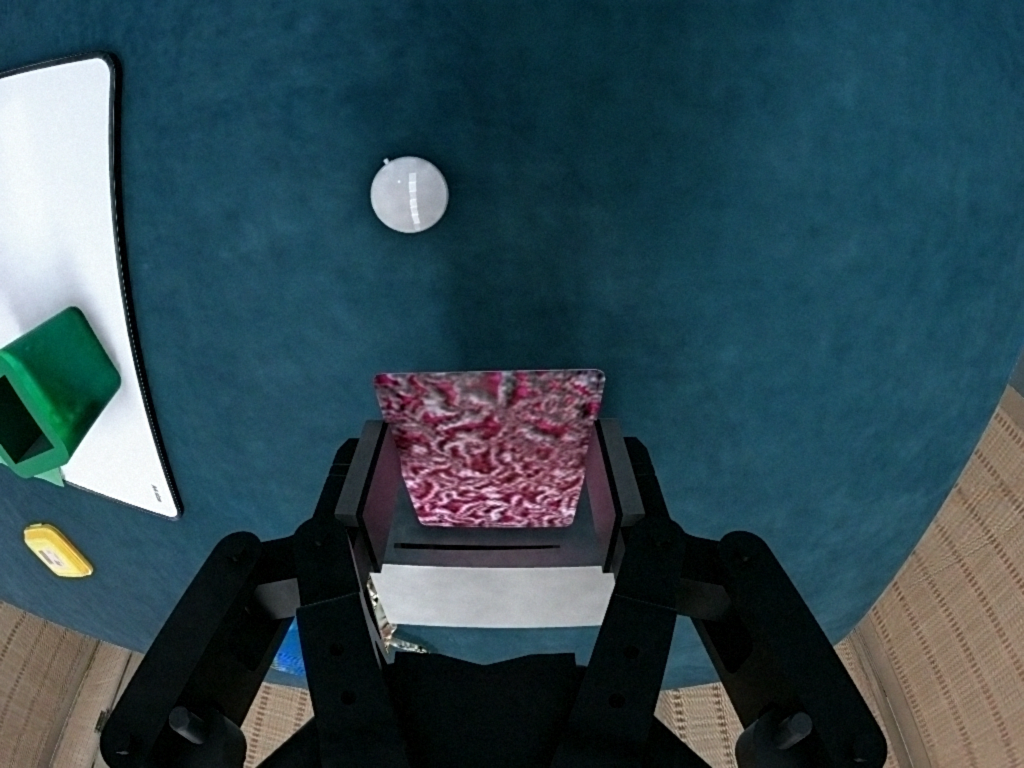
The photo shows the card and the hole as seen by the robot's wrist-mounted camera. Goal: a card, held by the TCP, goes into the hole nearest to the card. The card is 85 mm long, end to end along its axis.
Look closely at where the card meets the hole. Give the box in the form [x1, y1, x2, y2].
[290, 300, 640, 650]
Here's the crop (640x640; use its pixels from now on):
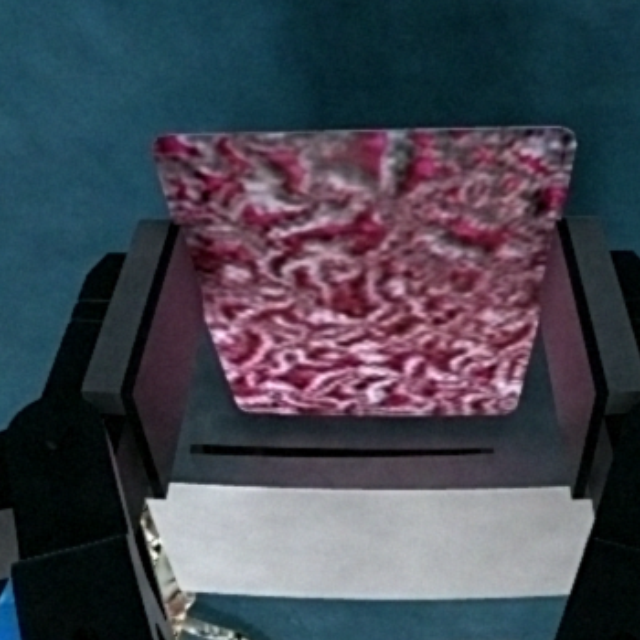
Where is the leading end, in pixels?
(376, 414)
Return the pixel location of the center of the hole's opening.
(340, 453)
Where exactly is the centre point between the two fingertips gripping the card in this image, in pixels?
(369, 278)
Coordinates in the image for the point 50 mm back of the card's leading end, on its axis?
(369, 281)
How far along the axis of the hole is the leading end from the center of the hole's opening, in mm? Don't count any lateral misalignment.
5 mm
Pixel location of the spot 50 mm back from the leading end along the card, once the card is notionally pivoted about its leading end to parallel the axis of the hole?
(370, 223)
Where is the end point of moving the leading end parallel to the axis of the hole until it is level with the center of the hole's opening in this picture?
(377, 429)
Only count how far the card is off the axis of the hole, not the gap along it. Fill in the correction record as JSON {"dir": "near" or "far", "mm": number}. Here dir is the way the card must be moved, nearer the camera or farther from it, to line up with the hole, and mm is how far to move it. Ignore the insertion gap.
{"dir": "near", "mm": 6}
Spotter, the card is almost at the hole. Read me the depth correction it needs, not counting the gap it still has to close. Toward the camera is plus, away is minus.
+6 mm
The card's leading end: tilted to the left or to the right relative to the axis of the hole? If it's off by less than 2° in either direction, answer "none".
none
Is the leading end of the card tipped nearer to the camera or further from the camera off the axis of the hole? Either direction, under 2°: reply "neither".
Further
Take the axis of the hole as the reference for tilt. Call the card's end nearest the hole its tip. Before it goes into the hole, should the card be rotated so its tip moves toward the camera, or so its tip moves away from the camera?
It should be rotated so its tip moves toward the camera.
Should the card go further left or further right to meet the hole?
left
